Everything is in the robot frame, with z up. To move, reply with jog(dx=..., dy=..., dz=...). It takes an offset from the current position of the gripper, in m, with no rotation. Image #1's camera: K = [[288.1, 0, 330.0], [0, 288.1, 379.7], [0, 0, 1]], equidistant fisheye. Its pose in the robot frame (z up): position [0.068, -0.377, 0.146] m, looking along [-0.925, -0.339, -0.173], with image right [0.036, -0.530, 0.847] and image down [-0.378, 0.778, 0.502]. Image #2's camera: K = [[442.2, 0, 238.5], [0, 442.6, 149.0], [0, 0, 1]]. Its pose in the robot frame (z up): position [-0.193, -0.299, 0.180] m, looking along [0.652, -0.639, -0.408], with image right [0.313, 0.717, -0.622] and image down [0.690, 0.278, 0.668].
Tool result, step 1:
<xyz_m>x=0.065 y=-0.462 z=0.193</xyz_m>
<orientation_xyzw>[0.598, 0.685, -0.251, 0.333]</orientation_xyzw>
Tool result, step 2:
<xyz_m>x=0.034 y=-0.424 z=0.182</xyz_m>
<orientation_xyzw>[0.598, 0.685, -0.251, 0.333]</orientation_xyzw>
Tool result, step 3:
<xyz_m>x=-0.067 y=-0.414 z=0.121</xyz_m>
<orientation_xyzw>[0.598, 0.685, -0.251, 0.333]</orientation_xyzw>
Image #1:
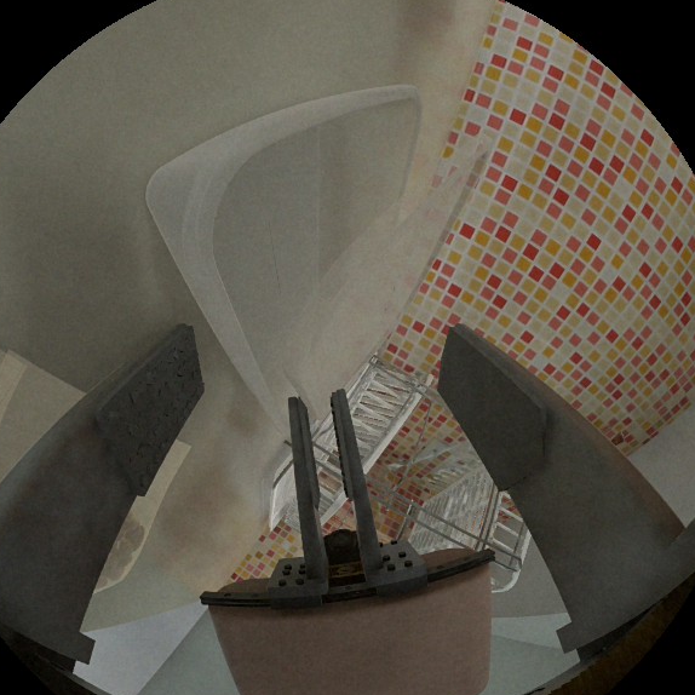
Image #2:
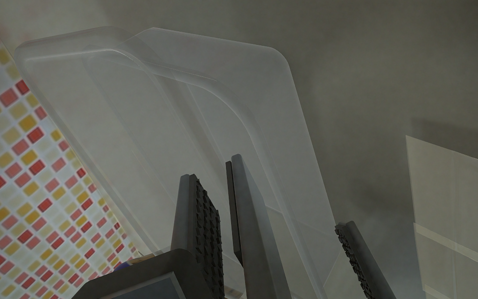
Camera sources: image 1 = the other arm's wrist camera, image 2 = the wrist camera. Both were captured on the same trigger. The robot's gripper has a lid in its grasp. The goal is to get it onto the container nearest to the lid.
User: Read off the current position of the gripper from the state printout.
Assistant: x=-0.067 y=-0.414 z=0.121
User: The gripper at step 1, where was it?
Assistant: x=0.065 y=-0.462 z=0.193
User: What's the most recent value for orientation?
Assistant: [0.598, 0.685, -0.251, 0.333]
